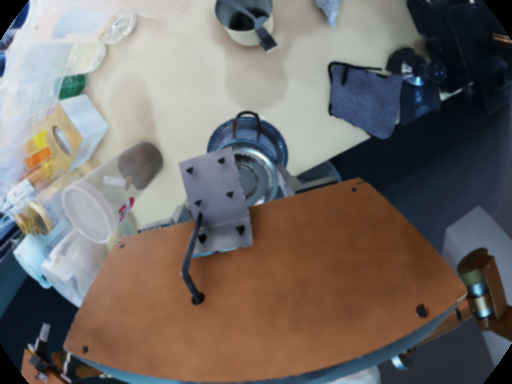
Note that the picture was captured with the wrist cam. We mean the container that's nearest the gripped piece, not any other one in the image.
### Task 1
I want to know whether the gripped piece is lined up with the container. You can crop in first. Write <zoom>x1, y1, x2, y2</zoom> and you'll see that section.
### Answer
<zoom>190, 120, 320, 250</zoom>
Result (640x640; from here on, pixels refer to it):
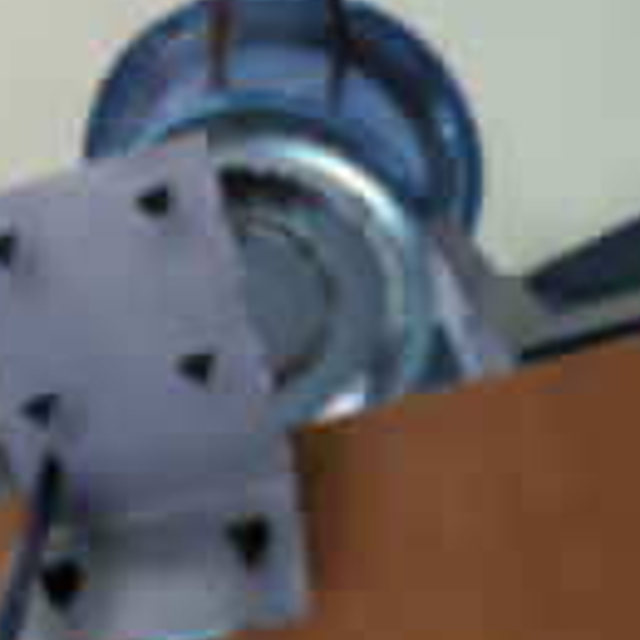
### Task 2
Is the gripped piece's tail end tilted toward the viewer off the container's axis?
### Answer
yes
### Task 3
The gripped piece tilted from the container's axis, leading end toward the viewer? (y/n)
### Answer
no
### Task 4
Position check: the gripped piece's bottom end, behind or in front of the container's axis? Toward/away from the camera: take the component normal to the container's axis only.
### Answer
behind
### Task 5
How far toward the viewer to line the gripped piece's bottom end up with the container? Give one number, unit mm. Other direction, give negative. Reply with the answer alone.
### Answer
4.4
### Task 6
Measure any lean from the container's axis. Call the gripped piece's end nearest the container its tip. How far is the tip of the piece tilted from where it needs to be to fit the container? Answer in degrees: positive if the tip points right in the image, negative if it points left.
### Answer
-7°
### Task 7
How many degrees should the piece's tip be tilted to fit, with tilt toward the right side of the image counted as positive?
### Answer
7°
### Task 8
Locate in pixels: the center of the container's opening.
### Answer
(255, 268)
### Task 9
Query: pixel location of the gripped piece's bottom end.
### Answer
(234, 303)
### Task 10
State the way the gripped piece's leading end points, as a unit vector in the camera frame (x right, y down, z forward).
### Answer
[-0.07, -0.49, 0.87]
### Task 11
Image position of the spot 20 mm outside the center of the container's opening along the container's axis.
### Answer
(242, 318)
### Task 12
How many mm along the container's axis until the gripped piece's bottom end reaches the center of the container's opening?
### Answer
7.8 mm
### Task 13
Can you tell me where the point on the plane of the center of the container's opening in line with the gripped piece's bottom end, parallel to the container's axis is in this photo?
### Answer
(240, 284)
